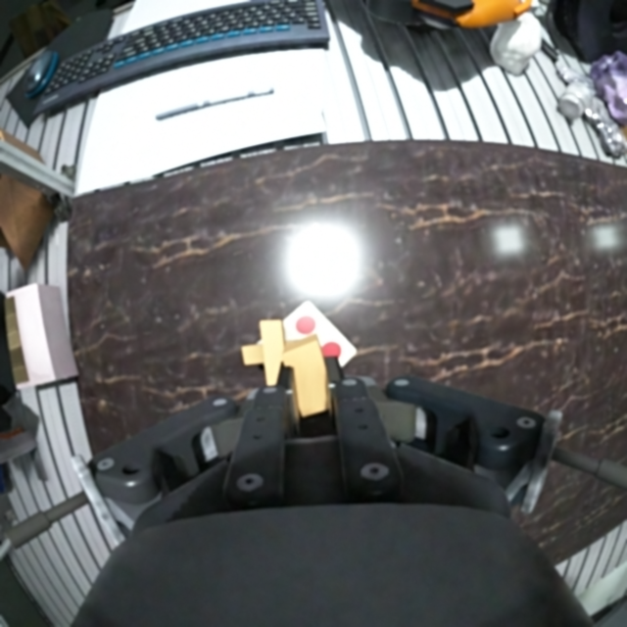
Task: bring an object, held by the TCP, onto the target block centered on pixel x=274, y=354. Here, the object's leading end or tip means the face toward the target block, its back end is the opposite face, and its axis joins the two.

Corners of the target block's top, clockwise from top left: (260, 321), (280, 319), (288, 386), (267, 387)
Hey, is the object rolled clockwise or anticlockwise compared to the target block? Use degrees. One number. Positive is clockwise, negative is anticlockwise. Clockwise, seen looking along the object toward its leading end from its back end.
-10
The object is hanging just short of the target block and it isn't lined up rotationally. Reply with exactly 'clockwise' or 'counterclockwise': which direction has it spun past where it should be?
counterclockwise
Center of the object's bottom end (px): (309, 369)
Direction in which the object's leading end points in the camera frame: [0.00, -0.22, 0.98]
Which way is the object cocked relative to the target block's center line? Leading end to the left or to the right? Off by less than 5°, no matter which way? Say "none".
none
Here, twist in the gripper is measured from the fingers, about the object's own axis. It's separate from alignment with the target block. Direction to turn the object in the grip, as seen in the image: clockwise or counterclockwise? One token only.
clockwise
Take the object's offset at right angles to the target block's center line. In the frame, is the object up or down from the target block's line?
It's down from the line in the frame.
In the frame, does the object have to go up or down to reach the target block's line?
It has to go up in the frame.
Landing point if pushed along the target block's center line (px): (310, 361)
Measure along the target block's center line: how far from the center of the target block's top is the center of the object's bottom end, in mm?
Can't tell exactly when looking along the axis: about 28 to 49 mm. A look from the side would help.
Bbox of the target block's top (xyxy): [260, 319, 288, 387]
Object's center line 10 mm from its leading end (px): (309, 376)
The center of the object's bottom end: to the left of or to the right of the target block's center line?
Right
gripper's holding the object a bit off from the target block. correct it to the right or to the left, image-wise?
to the left
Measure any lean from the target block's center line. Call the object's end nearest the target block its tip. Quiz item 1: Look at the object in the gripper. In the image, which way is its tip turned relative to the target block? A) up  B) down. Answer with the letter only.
A
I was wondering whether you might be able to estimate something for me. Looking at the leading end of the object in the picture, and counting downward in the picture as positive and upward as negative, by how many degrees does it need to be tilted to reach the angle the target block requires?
+14°
